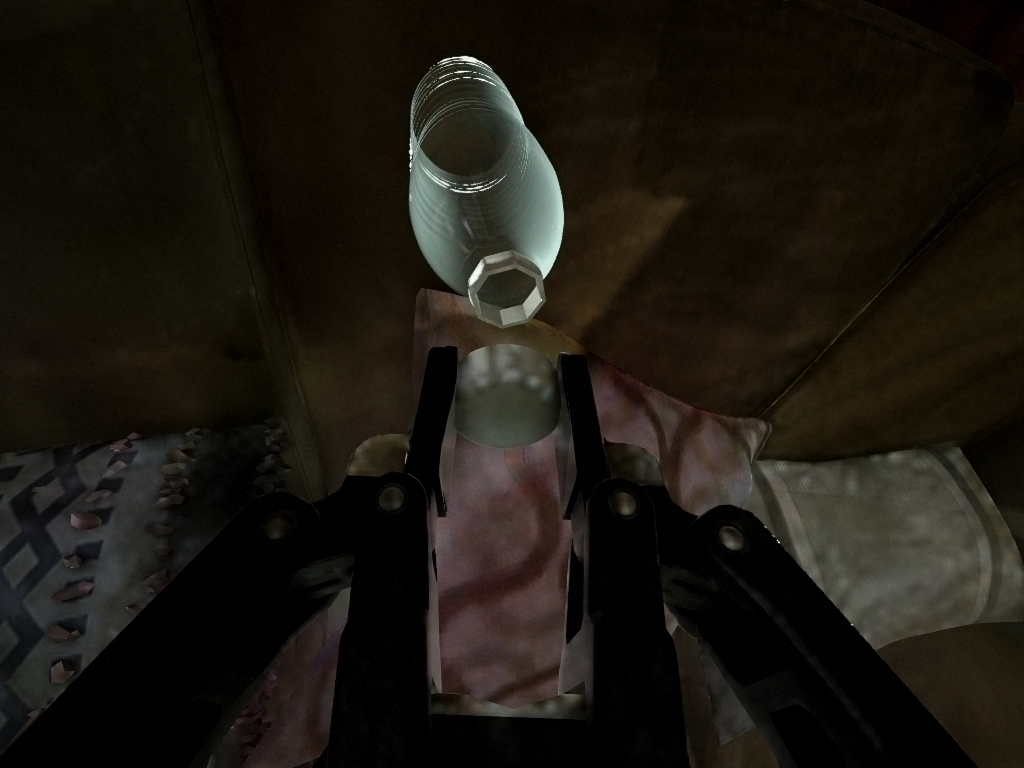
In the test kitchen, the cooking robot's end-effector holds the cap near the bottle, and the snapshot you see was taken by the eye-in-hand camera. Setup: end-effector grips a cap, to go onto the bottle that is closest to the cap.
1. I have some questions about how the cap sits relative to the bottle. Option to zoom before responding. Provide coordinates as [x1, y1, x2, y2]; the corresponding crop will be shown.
[420, 260, 650, 490]
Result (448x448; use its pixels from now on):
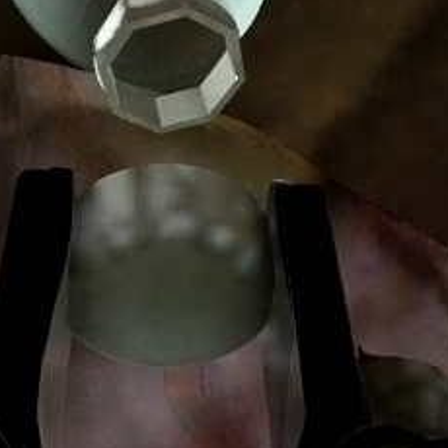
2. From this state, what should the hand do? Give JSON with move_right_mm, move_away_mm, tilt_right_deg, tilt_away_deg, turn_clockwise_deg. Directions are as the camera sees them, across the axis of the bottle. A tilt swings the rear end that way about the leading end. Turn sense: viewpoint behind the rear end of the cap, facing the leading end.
{"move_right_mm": 6.3, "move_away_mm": -3.7, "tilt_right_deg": 7, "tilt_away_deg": 2, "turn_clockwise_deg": 0}
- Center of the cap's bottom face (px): (165, 241)
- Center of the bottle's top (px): (173, 74)
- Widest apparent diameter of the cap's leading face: 212 px
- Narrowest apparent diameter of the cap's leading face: 145 px
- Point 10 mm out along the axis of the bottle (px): (182, 112)
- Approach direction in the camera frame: [-0.15, -0.72, 0.67]
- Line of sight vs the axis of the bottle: 36°
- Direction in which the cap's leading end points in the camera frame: [-0.01, -0.73, 0.69]
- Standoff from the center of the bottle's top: 32.5 mm
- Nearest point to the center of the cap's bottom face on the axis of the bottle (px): (206, 214)
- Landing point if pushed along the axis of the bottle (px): (139, 100)
